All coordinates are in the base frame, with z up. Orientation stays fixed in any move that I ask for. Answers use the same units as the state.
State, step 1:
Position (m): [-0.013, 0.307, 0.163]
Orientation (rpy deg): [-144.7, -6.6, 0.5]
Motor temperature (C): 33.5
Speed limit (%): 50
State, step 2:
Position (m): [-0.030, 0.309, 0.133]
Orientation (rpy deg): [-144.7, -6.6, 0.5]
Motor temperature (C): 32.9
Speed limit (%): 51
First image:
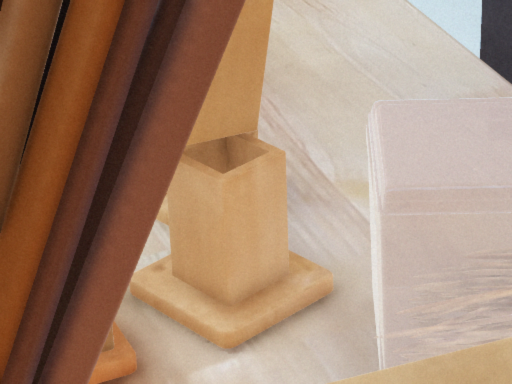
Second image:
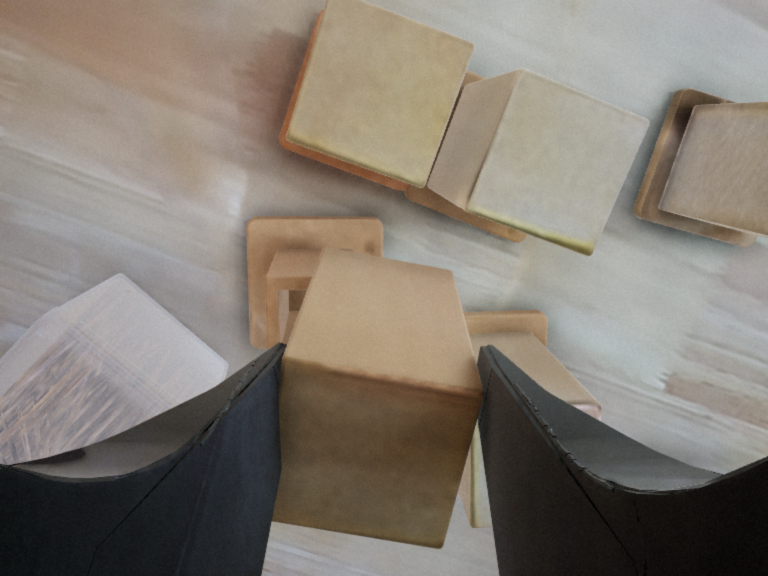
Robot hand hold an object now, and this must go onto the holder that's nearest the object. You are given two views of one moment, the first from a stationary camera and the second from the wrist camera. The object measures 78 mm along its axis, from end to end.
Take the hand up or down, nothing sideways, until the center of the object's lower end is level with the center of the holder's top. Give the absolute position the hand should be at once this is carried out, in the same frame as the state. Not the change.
[-0.030, 0.309, 0.125]
